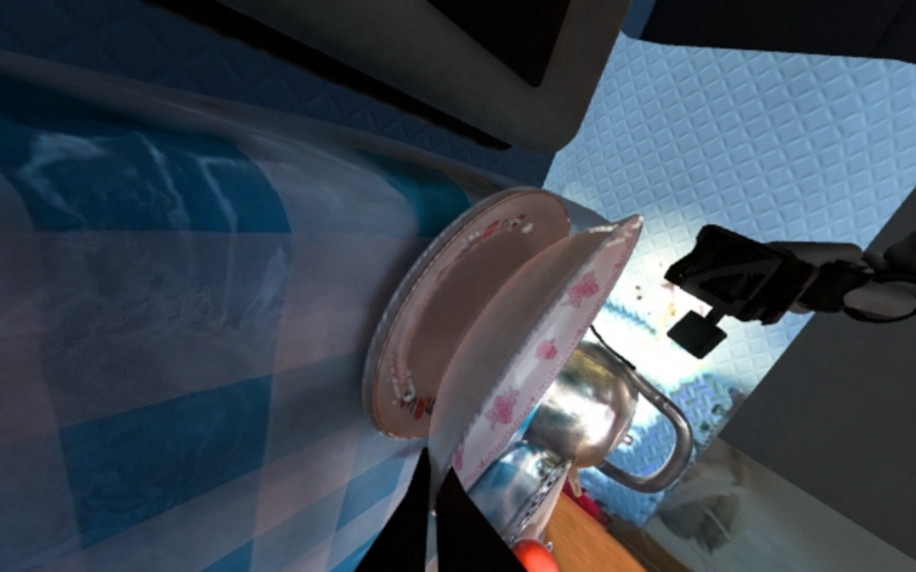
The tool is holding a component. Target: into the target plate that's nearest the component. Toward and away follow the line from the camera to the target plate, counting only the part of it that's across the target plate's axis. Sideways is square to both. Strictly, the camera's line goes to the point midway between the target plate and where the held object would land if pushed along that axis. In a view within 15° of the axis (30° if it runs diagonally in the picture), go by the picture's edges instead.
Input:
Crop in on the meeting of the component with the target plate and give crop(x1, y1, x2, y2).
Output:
crop(220, 10, 670, 460)
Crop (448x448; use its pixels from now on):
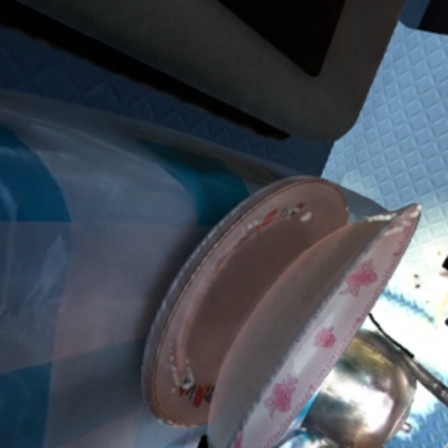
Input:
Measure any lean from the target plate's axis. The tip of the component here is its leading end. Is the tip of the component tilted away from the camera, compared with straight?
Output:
No
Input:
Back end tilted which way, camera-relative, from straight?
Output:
Away from the camera.
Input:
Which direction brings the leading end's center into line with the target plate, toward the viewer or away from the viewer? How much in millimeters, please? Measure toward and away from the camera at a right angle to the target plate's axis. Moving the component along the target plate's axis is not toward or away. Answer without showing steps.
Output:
Away, 9.5 mm
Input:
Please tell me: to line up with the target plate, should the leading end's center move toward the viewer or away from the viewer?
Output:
Away
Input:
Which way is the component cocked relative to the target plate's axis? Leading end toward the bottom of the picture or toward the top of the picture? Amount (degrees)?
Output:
Up, 1.0°
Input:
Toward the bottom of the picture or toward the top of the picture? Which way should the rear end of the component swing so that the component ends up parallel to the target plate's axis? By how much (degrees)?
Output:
Up, 1.0°
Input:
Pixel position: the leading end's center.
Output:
(277, 320)
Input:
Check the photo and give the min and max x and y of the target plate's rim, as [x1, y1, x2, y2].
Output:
[161, 195, 340, 422]
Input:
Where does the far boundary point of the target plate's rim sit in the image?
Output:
(300, 339)
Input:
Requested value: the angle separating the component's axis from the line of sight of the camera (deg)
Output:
74.2°
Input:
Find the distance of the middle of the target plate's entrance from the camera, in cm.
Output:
20.7 cm
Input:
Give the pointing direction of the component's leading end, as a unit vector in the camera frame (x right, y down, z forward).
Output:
[-0.74, -0.51, 0.44]
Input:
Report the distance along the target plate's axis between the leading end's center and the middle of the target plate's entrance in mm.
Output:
10.3 mm
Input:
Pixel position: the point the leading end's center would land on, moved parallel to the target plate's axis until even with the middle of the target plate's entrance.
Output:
(264, 311)
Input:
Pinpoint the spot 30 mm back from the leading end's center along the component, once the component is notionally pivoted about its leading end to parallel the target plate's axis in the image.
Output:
(319, 349)
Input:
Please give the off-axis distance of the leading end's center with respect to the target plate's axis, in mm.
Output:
9.7 mm
